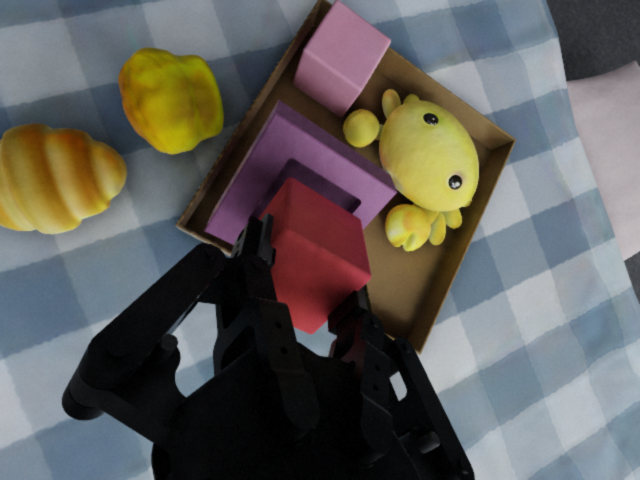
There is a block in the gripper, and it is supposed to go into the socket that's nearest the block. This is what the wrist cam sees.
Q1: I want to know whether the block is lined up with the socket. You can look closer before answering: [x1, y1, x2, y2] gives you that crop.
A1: [200, 90, 430, 320]
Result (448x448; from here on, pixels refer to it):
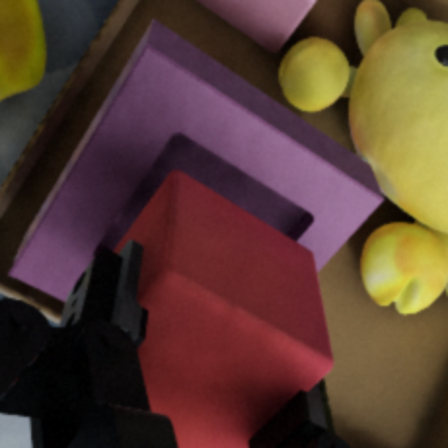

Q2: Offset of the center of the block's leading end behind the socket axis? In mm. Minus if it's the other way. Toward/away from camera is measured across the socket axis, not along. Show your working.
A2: Leading end at (198, 269), socket at (201, 237)
Gap along the axis ≈ 12.3 mm
Pushed straight in, it lands at (199, 247)
Its miss has a component of 10.1 px away from the viewer
Scale that way ≈ 2.71 px/mm
Offset = 10.1 / 2.71 = 3.7 mm
Answer: 3.7

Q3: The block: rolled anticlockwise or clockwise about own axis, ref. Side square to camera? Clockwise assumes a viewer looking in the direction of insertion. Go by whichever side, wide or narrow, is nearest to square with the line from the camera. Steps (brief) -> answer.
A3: Across its leading end, its midline runs from (127, 229) to (264, 306)
Square to the camera, that would run from (116, 267) to (280, 272)
So it's rolled about 33° clockwise
Answer: Clockwise

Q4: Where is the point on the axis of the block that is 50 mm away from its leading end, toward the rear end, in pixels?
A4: (195, 386)

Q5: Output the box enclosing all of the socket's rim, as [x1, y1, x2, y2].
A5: [89, 129, 317, 326]

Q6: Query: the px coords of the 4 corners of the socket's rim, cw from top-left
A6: (175, 129), (317, 217), (223, 326), (89, 257)

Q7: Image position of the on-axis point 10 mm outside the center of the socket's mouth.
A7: (201, 255)

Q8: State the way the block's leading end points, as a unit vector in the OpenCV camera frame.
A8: [-0.02, -0.59, 0.80]
